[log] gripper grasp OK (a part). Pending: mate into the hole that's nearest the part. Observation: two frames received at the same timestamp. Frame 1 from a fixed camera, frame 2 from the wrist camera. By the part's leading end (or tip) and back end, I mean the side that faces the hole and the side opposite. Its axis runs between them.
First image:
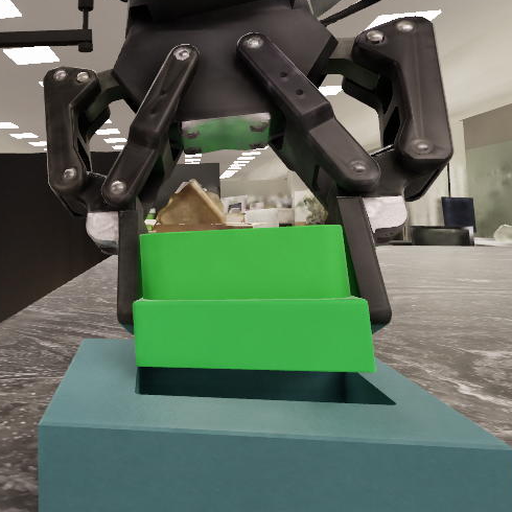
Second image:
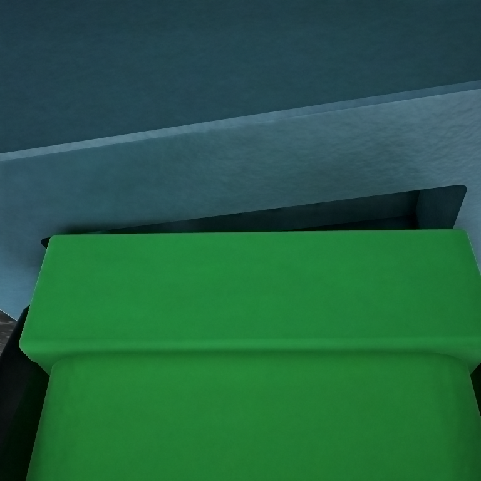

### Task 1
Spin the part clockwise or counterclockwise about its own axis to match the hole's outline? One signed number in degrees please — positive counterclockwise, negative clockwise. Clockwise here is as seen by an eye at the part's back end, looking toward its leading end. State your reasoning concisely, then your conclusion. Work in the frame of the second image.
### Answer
Across its leading end, its midline runs from [77, 286] to [440, 282]
Matched to the hole, that would run from [86, 297] to [445, 269]
So it's rolled about 8° clockwise
Answer: 8
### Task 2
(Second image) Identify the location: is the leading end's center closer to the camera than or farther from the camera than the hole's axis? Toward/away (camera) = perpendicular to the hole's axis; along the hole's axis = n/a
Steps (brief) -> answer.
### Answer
The second image: leading end at [256, 284], hole at [257, 264]
The first image: leading end at [245, 357], hole at [248, 376]
Let g be the gap along the axis, d the offset away from the second image's camera, and s the offset to the right in the second image
s ≈ -0.4 mm
In the second image it looks 3.4 mm out along the axis: 0.89 g + 0.46 d = 3.4
In the first image it looks 5.2 mm out along the axis: 0.95 g - 0.32 d + 0.02 s = 5.2
Solving: g = 4.8 mm, d = -1.9 mm
Answer: Closer
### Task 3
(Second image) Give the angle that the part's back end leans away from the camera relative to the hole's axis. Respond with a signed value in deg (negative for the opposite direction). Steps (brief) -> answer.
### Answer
Leading end at [256, 284]
30 mm back along its center line: [258, 469]
If it were straight, that would be at [268, 472]
The difference has a component of 2.2 px closer to the camera
At about 0.79 px/mm, that's 2.2 / 0.79 = 2.8 mm
Its back end leans asin(2.8 / 30) = 5° that way, so its leading end points farther from the camera
Answer: -5
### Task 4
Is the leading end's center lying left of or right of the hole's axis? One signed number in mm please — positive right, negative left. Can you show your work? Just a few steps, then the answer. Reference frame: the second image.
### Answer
Leading end at [256, 284], hole at [257, 264]
Gap along the axis ≈ 4.9 mm
Pushed straight in, it lands at [255, 259]
Its miss has a component of 2.1 px left
Scale that way ≈ 5.54 px/mm
Offset = 2.1 / 5.54 = 0.4 mm
Answer: -0.4
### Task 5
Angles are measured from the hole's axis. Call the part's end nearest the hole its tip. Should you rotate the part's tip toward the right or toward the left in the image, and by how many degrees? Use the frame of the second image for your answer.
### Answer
Toward the left, 3°
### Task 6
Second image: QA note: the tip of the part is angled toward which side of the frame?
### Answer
Right
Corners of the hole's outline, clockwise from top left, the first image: [138, 354], [342, 360], [398, 405], [134, 394]
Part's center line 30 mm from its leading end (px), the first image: [236, 258]
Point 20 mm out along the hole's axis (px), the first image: [245, 308]
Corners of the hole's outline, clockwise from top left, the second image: [36, 239], [469, 183], [432, 284], [118, 317]
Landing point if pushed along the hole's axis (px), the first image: [246, 373]
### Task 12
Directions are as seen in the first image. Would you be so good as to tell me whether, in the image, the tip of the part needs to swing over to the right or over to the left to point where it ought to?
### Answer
It needs to swing 3° over to the left.
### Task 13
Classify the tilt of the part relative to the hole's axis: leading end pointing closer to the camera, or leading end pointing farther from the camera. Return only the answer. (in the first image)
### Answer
Closer
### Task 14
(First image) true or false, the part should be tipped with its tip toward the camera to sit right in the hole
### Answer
false
